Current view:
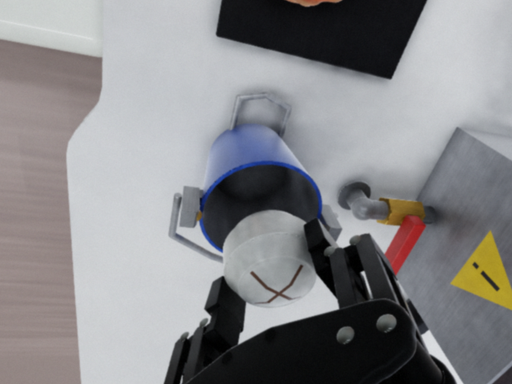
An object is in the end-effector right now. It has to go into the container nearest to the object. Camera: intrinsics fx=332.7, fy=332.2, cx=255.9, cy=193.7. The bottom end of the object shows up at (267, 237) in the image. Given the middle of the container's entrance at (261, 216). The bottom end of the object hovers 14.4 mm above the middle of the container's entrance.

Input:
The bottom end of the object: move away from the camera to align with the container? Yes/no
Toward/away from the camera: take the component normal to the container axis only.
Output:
No
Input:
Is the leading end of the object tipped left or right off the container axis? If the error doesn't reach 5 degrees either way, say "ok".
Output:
ok
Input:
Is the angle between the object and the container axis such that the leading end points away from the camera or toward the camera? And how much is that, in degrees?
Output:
Toward, 2 degrees
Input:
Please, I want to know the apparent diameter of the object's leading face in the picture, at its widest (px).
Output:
75 px
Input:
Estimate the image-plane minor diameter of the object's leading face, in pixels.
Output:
54 px
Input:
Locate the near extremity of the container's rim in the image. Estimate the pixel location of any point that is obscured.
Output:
(249, 166)
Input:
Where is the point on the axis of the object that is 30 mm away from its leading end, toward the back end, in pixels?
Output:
(277, 286)
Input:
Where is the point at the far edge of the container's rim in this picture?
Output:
(271, 256)
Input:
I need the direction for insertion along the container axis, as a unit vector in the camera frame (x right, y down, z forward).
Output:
[-0.14, -0.56, 0.82]
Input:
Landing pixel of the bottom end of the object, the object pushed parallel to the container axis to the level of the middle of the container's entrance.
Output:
(262, 219)
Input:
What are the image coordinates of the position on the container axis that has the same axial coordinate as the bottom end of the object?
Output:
(266, 233)
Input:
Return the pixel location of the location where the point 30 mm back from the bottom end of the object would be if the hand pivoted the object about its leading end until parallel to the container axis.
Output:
(279, 284)
